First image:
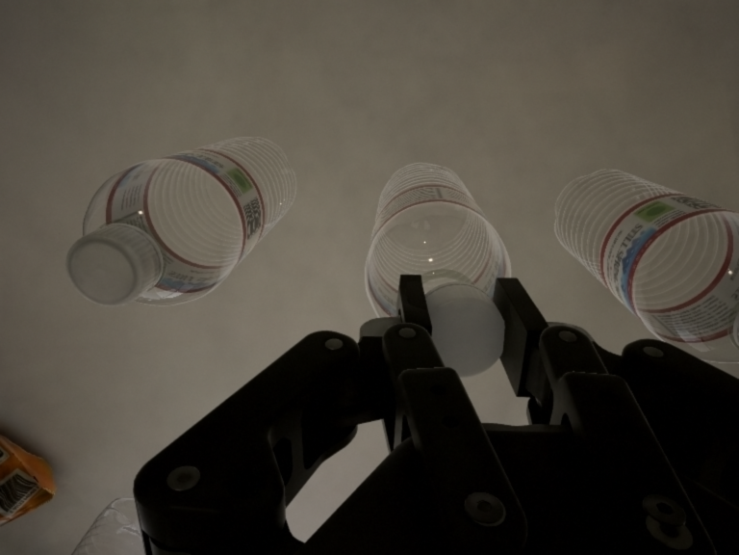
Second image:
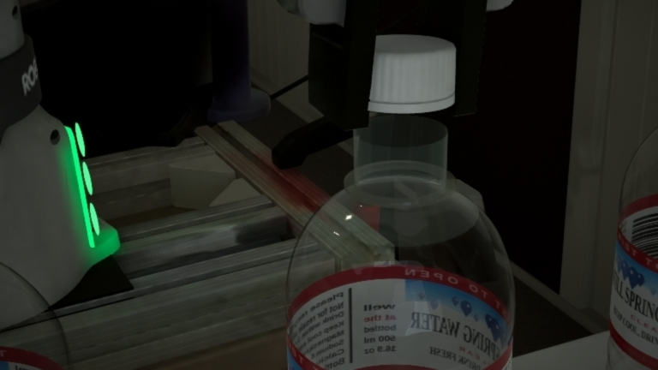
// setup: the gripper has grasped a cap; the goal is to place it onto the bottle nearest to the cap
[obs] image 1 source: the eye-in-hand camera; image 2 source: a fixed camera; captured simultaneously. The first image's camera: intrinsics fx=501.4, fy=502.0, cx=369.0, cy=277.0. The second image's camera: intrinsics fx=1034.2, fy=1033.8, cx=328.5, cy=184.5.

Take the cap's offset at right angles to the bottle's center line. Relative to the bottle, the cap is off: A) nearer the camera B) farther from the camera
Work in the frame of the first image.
A
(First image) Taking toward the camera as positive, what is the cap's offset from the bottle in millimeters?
3.3 mm
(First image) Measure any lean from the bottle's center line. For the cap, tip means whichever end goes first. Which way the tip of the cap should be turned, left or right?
It should be turned to the right.
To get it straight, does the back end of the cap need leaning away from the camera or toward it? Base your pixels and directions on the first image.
Away from the camera
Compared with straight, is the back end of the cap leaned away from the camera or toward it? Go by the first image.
Toward the camera
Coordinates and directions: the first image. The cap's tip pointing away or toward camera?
away
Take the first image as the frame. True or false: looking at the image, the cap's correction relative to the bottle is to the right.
False
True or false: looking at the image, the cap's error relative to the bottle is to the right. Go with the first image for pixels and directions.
True
